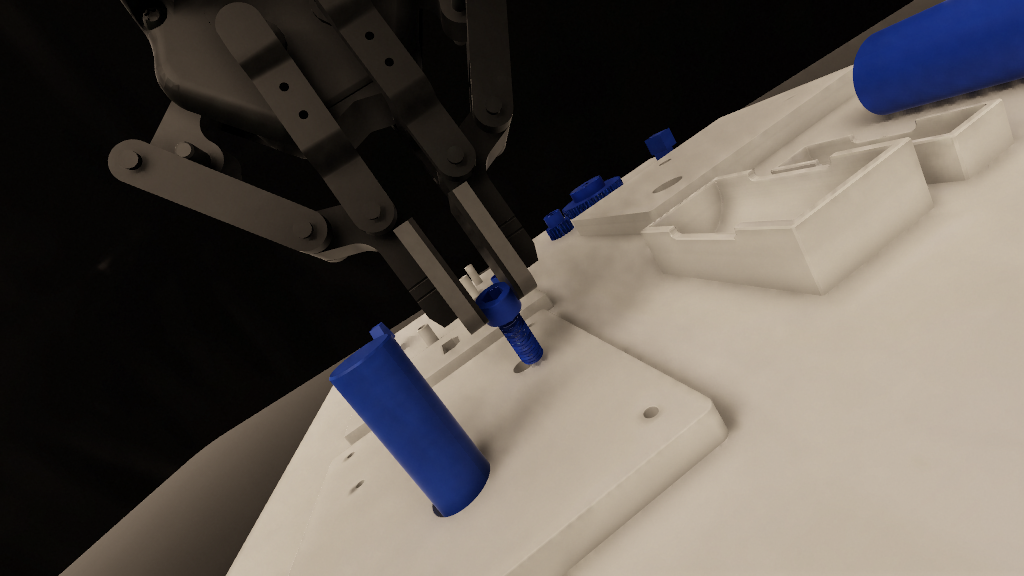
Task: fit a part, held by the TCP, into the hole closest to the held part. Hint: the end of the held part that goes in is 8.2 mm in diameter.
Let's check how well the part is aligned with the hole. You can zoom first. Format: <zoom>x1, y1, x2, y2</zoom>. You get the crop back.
<zoom>470, 260, 600, 390</zoom>
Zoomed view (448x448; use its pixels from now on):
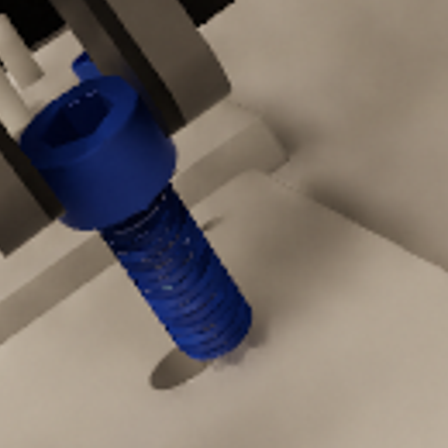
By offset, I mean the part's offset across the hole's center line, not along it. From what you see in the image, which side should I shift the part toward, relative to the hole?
The left
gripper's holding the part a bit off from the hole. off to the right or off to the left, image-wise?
to the right
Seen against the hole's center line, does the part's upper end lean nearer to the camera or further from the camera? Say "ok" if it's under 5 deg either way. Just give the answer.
nearer
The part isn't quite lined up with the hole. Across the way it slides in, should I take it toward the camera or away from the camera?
away
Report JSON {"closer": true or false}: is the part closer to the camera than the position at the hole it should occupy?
{"closer": true}
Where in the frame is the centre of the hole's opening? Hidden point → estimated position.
(187, 358)
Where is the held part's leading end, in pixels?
(215, 329)
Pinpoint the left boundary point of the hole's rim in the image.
(150, 384)
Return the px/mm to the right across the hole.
9.8
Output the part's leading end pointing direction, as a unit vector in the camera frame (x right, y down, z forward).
[0.47, 0.75, 0.47]
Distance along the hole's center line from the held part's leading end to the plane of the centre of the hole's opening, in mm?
2.4 mm
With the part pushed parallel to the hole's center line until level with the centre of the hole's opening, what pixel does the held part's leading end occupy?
(228, 348)
